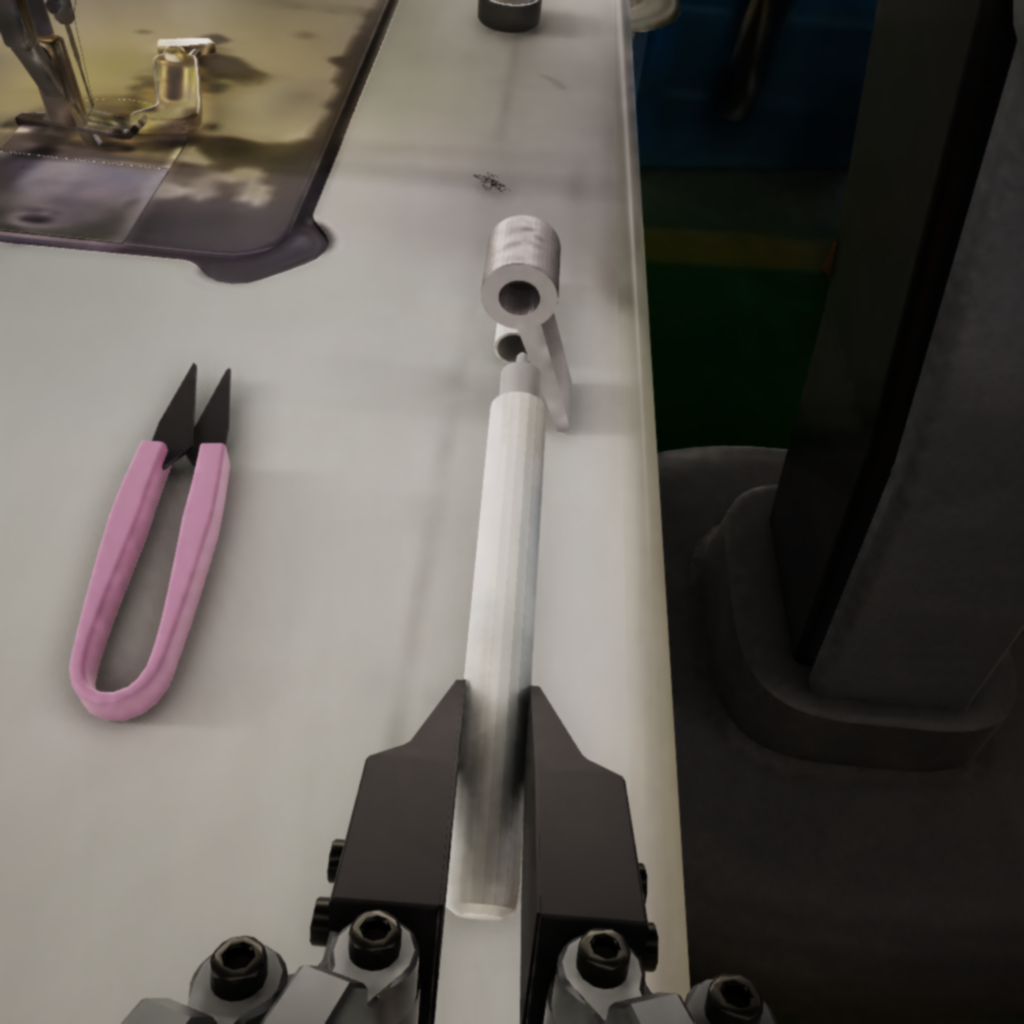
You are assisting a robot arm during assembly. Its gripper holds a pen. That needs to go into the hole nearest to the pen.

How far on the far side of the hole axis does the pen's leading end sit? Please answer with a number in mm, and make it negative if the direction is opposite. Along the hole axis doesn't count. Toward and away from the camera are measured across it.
-2.1

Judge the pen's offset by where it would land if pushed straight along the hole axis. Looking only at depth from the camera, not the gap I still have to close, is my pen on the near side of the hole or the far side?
It's on the near side.

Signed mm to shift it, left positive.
1.9 mm

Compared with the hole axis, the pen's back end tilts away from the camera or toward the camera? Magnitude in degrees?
away, 8.6 deg

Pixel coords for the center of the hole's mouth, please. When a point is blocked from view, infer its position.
[519, 298]

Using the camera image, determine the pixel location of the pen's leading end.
[522, 353]

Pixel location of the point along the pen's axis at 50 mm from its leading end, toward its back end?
[508, 546]

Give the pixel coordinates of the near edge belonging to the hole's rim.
[520, 280]

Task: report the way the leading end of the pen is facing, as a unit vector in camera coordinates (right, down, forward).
[0.06, -0.85, 0.52]

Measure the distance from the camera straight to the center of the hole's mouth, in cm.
21.9 cm

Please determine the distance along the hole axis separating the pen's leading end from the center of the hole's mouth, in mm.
23.6 mm

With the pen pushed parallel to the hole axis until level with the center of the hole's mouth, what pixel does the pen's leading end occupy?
[527, 291]
